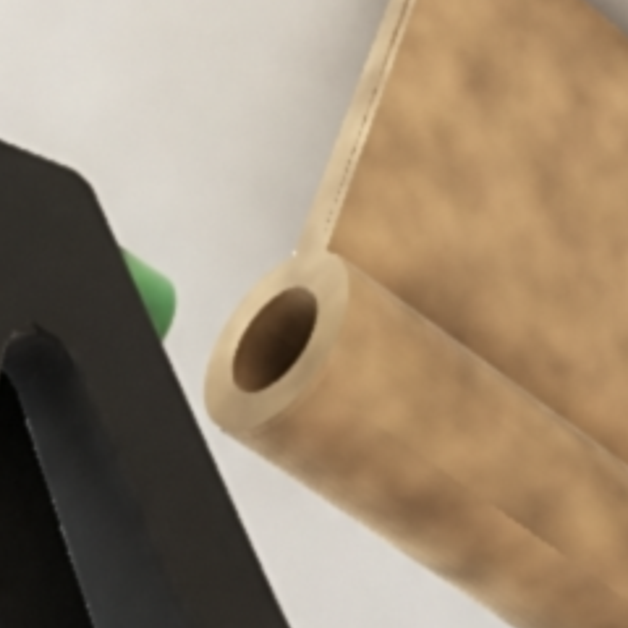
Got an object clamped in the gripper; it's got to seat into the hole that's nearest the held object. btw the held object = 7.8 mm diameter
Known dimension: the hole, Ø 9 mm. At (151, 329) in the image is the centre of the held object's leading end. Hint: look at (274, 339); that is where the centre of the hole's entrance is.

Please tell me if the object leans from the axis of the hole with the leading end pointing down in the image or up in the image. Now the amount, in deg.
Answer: 2° up
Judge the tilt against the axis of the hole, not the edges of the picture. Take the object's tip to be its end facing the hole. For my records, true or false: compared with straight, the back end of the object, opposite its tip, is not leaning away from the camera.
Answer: True
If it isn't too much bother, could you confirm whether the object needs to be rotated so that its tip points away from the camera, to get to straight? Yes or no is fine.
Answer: No
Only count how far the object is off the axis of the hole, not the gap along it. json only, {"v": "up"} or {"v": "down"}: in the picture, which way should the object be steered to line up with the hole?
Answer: {"v": "up"}
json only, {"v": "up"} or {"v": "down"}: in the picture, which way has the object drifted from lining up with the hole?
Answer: {"v": "down"}
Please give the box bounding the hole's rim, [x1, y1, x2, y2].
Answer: [232, 286, 317, 392]
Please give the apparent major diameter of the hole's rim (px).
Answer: 122
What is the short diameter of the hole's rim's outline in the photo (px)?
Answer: 60
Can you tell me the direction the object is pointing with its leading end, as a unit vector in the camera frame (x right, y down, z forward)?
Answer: [0.76, 0.51, 0.41]
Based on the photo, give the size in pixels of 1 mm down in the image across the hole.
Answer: 13.6
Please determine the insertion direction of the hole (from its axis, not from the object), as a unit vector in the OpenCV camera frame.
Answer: [0.77, 0.55, 0.31]
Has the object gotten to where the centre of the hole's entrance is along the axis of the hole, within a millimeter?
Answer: No
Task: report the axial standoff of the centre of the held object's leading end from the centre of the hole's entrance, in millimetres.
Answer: 9
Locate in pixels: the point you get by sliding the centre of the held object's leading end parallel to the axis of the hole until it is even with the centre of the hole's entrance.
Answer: (241, 391)
